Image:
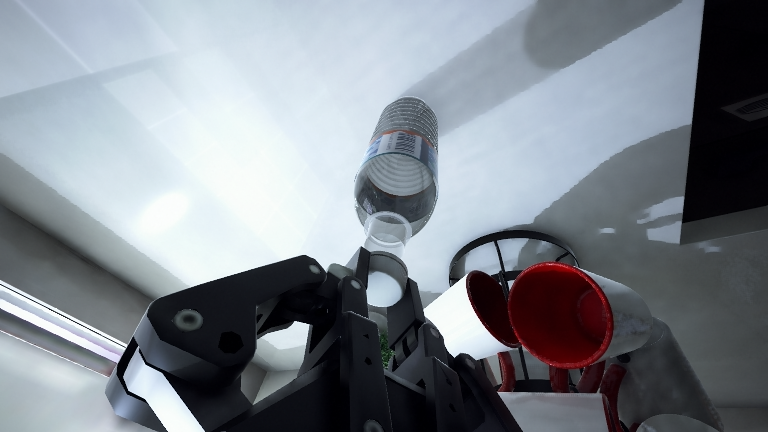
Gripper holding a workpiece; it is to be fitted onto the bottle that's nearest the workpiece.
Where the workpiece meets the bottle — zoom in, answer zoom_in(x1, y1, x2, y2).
zoom_in(340, 180, 480, 320)
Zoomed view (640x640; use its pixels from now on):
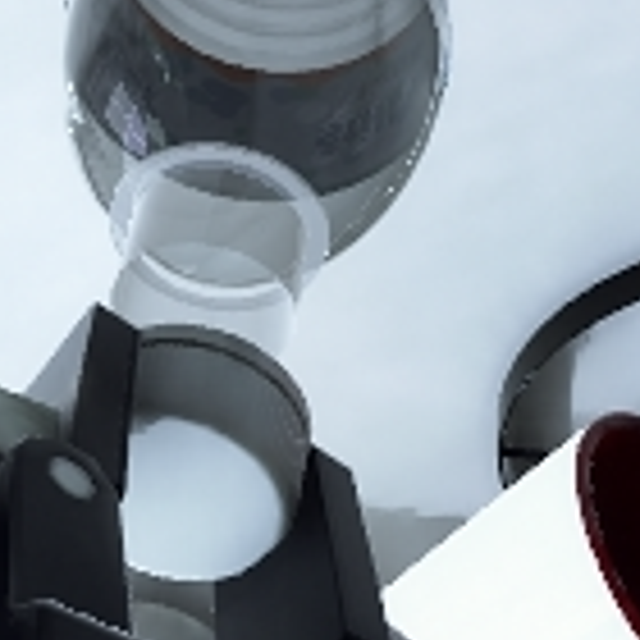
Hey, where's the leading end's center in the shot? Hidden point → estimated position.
[194, 415]
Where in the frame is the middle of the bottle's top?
[217, 236]
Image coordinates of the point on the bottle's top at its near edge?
[233, 152]
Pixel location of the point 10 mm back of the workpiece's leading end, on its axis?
[178, 471]
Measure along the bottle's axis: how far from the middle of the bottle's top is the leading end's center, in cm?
2.91 cm
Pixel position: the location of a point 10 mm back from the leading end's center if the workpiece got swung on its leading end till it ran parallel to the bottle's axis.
[182, 479]
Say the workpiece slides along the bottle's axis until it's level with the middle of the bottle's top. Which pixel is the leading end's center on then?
[224, 258]
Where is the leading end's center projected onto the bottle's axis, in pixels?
[186, 393]
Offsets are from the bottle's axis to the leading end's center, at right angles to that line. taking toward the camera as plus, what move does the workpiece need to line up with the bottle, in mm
+4.1 mm
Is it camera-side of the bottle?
No.
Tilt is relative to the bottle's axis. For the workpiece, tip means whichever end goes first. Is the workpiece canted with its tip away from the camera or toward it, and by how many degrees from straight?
Tip away from the camera, 7°
